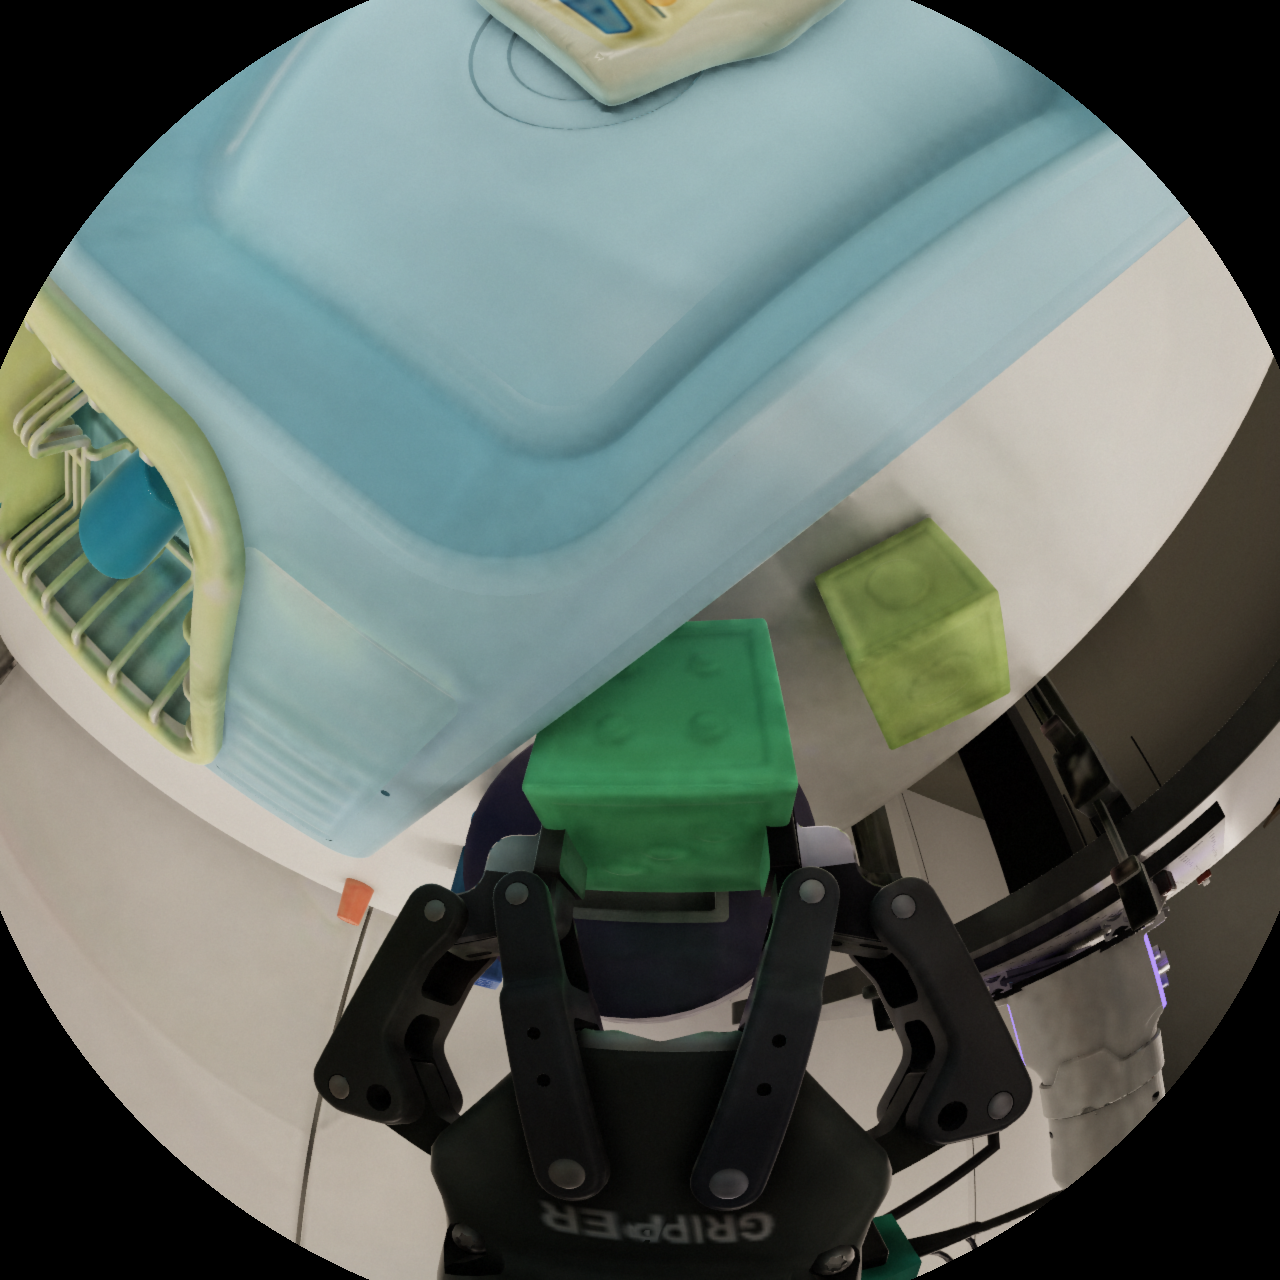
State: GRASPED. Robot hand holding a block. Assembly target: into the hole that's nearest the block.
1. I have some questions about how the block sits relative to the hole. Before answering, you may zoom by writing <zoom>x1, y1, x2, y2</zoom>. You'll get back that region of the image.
<zoom>400, 530, 940, 1070</zoom>
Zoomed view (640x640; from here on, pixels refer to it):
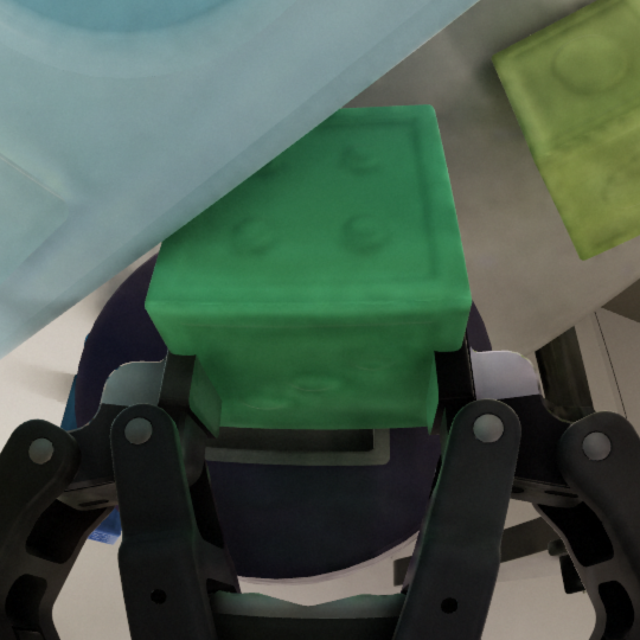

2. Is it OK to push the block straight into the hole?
Not yet. Shift the block 15.3 mm to the left and 6.6 mm away from the viewer. Then slide it straight in.

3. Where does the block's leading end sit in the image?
(329, 336)

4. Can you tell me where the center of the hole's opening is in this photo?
(278, 364)

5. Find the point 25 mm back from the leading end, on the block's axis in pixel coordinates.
(324, 280)

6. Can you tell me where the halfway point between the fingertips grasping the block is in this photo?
(320, 261)

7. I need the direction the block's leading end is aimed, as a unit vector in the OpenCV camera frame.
[0.11, 0.78, 0.61]

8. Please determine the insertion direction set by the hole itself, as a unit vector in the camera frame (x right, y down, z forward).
[0.10, 0.78, 0.62]

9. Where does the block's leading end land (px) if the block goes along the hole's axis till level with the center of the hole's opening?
(332, 374)

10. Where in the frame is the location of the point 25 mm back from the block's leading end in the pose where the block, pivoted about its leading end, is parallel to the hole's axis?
(325, 281)
